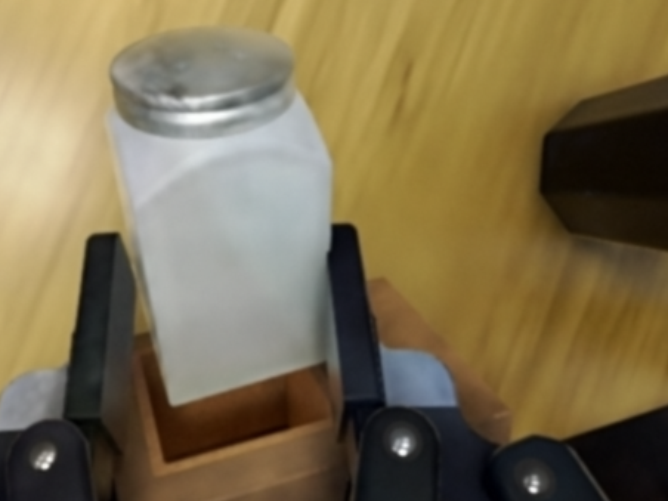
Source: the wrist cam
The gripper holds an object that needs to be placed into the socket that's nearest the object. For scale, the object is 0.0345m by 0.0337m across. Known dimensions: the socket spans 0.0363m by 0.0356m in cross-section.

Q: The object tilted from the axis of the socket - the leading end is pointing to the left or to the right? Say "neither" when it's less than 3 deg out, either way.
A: neither
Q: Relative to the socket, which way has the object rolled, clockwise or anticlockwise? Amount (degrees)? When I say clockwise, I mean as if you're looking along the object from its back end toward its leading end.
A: anticlockwise, 1 deg
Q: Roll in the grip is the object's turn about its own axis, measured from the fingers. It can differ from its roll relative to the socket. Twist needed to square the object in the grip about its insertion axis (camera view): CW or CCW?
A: CW
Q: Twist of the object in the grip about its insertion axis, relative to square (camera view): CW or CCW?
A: CCW
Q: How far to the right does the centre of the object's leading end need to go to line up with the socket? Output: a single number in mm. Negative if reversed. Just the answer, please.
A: -0.9
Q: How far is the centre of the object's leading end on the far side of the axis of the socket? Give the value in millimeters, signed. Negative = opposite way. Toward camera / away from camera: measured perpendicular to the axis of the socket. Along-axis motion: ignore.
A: +7.4
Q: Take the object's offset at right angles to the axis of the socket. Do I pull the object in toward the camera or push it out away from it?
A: Pull it in toward the camera, 7.4 mm.
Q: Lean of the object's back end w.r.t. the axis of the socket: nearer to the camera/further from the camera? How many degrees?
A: nearer, 9 deg
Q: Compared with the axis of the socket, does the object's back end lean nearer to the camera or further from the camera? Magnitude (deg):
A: nearer, 9 deg
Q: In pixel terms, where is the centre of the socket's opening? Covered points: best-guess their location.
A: (230, 383)
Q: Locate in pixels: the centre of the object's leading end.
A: (228, 329)
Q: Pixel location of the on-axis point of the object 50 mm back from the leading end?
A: (209, 137)
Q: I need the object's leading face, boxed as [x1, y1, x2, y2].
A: [140, 267, 328, 408]
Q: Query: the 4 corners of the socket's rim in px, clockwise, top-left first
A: (139, 355), (281, 321), (337, 416), (164, 465)
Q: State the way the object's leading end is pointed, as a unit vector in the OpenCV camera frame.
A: [0.05, 0.81, 0.59]
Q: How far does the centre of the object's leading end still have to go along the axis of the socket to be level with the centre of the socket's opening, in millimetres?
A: 9.2 mm
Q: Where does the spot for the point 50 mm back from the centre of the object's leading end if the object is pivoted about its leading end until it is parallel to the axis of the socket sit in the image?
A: (205, 120)
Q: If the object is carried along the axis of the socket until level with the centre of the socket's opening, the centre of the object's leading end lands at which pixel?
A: (232, 361)
